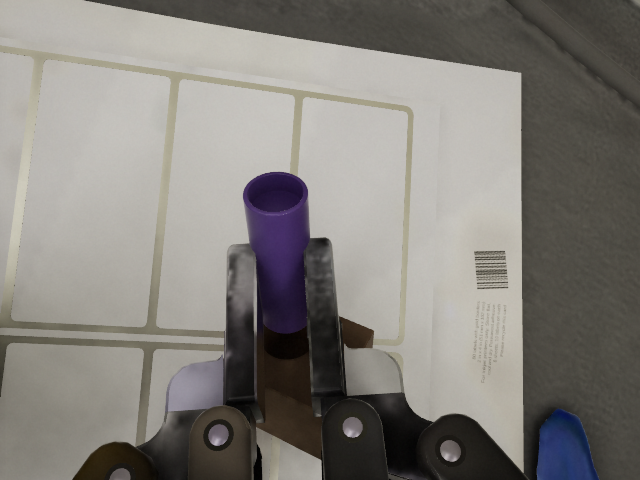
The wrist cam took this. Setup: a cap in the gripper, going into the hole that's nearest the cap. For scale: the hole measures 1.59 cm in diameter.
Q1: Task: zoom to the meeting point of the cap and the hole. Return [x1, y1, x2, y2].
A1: [160, 150, 390, 380]
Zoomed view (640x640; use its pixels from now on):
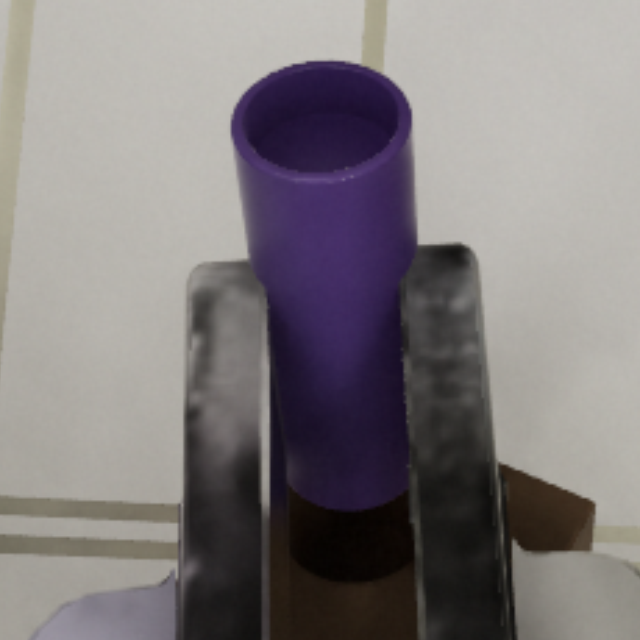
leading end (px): [352, 449]
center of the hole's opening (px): [356, 515]
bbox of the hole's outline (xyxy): [278, 452, 433, 582]
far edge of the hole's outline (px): [350, 452]
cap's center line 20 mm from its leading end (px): [339, 316]
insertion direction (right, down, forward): [0.01, 0.68, 0.73]
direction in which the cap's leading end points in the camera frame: [0.01, 0.68, 0.73]
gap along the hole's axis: 10.6 mm
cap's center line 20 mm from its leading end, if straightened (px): [339, 316]
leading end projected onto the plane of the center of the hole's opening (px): [358, 510]
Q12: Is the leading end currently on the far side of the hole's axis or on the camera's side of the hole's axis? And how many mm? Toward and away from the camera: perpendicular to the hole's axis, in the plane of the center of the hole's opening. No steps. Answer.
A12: 0.6 mm to the far side
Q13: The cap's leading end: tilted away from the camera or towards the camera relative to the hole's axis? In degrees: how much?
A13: 0°
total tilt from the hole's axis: 0°
